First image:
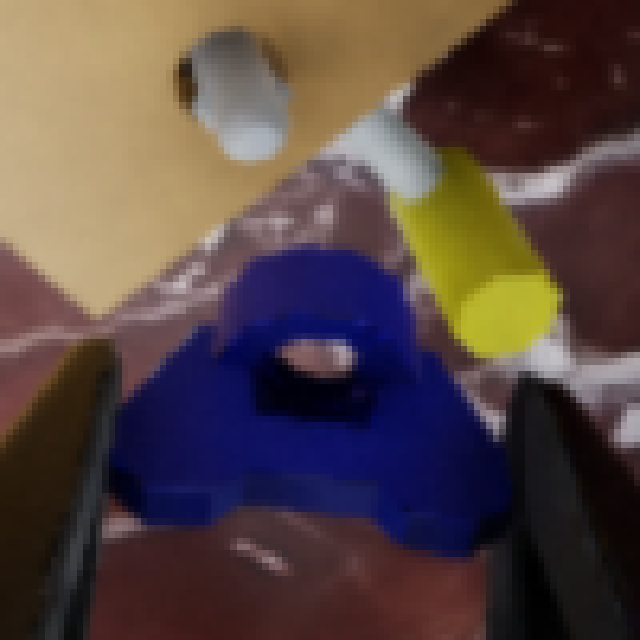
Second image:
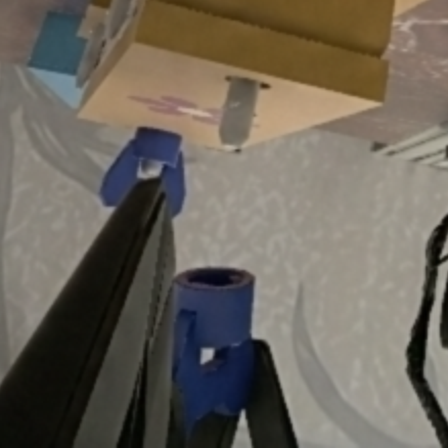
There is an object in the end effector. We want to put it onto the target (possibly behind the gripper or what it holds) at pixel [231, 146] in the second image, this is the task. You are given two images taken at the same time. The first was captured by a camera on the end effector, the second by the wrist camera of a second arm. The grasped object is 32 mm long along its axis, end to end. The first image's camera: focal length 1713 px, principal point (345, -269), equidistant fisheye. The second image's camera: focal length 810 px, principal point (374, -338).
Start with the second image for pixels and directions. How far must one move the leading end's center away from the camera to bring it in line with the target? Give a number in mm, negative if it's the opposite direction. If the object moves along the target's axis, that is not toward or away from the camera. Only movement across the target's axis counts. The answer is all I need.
2.3

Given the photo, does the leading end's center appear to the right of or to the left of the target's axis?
right

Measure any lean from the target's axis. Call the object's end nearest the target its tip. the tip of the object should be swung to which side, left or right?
right

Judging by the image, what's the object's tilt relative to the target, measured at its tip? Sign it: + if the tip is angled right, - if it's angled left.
-8°

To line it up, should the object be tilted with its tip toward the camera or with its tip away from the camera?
Tilt it 13° with its tip away from the camera.

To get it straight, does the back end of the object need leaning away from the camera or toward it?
Toward the camera
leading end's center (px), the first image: (315, 323)
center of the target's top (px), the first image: (259, 143)
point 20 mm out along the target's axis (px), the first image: (299, 238)
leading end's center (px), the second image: (215, 276)
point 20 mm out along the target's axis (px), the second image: (212, 229)
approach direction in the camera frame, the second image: [0.15, -0.78, 0.61]
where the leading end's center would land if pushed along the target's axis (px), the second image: (243, 148)
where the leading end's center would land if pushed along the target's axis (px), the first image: (255, 172)

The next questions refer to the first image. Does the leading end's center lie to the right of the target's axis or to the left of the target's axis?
left

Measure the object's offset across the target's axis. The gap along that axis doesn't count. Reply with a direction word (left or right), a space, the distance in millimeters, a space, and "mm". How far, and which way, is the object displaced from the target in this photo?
left 1.8 mm
